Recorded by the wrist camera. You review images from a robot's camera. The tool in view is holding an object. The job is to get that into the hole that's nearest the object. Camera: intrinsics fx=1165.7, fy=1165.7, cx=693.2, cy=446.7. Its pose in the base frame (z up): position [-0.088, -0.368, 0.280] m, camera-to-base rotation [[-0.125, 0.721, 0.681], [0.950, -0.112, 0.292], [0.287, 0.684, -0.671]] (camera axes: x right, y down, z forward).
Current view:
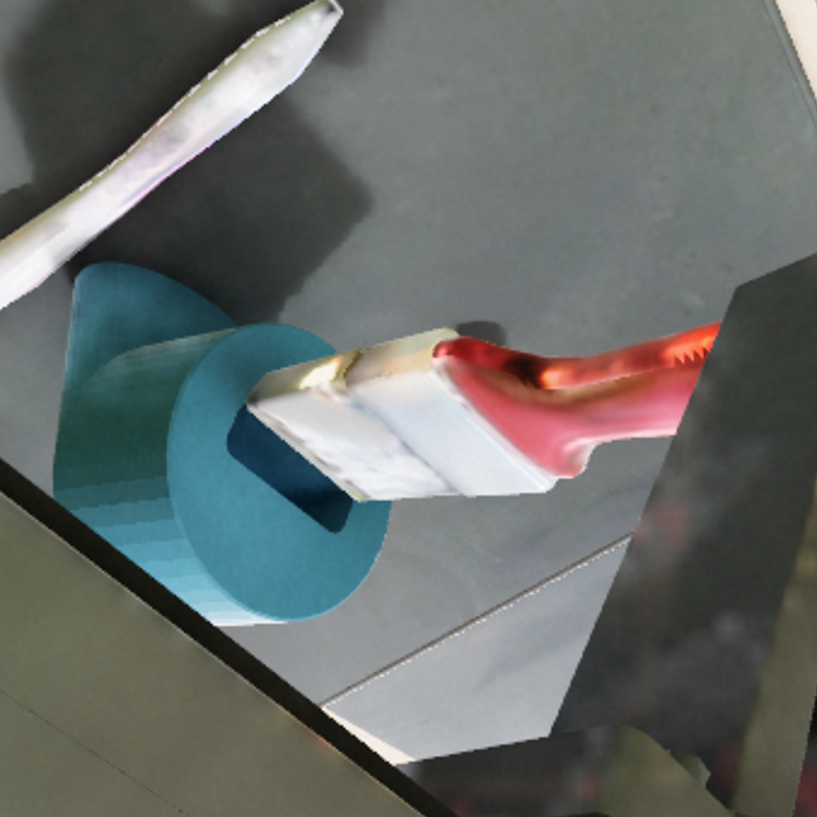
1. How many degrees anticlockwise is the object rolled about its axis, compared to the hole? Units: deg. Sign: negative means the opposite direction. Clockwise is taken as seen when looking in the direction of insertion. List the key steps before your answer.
Across its leading end, its midline runs from (251, 387) to (367, 487)
Matched to the hole, that would run from (245, 396) to (372, 478)
So it's rolled about 8° clockwise
Final answer: -8
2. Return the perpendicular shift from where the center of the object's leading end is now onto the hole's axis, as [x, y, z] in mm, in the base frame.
[5.1, 0.5, 4.4]
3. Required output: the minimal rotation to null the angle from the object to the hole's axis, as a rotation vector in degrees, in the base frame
[-14, 0, -14]
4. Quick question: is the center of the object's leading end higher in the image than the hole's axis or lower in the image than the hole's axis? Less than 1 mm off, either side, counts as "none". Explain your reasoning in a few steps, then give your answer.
Leading end at (311, 439), hole at (294, 470)
Gap along the axis ≈ 7.1 mm
Pushed straight in, it lands at (288, 442)
Its miss has a component of 28.7 px toward the top of the picture
Scale that way ≈ 4.28 px/mm
Offset = 28.7 / 4.28 = 6.7 mm
Final answer: higher
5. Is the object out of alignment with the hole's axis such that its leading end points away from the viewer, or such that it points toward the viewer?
away
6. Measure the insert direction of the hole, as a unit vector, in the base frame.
[0.48, -0.74, -0.47]
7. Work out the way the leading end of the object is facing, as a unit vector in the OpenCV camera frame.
[-0.71, 0.07, 0.70]
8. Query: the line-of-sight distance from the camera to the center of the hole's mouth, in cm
28.9 cm
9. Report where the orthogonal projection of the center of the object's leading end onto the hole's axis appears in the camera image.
(317, 467)
